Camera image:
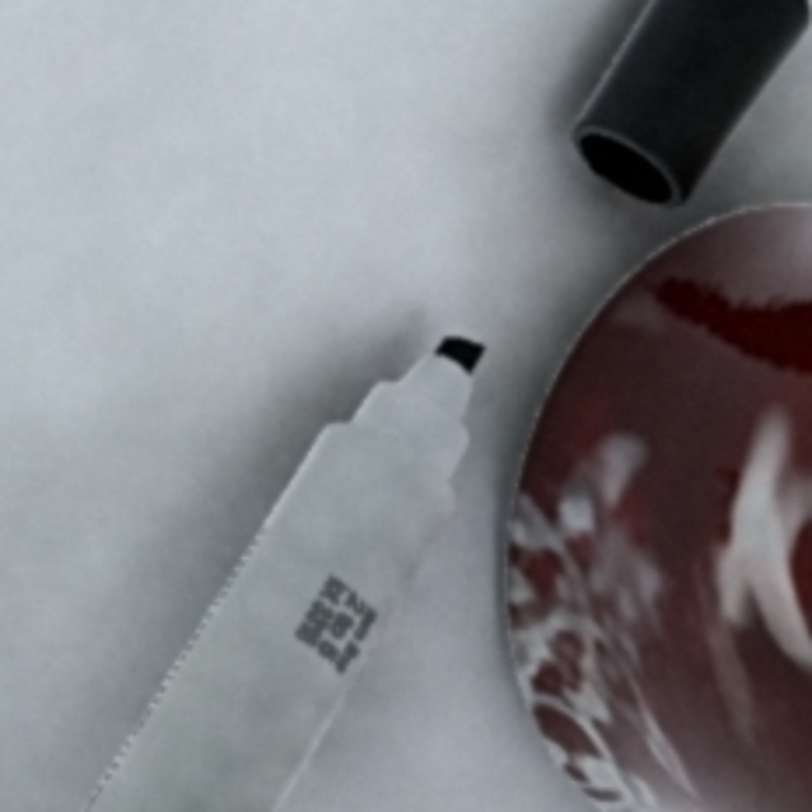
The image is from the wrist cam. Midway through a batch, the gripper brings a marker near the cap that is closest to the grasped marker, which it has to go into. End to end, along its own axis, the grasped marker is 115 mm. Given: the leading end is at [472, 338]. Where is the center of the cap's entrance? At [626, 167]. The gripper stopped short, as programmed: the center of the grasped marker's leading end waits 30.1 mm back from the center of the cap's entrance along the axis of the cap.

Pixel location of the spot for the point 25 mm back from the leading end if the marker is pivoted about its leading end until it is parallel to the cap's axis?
[347, 516]
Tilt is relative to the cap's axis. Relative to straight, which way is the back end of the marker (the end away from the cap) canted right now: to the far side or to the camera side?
Camera side
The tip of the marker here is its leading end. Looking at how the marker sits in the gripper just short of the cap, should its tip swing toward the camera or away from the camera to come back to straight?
Its tip should swing 15° toward the camera.
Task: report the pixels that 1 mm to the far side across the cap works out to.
3.1
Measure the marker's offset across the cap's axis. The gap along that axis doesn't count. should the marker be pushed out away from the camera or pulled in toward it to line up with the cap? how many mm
pushed out away from the camera, 4 mm
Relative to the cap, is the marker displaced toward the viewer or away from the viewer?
Toward the viewer
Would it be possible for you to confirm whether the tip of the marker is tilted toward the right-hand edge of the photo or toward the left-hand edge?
It is tilted toward the left-hand edge.
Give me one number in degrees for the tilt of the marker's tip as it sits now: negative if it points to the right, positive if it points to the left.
+4°
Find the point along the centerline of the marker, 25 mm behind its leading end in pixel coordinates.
[367, 513]
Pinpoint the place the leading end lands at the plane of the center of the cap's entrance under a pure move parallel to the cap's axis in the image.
[609, 139]
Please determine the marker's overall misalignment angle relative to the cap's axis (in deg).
16
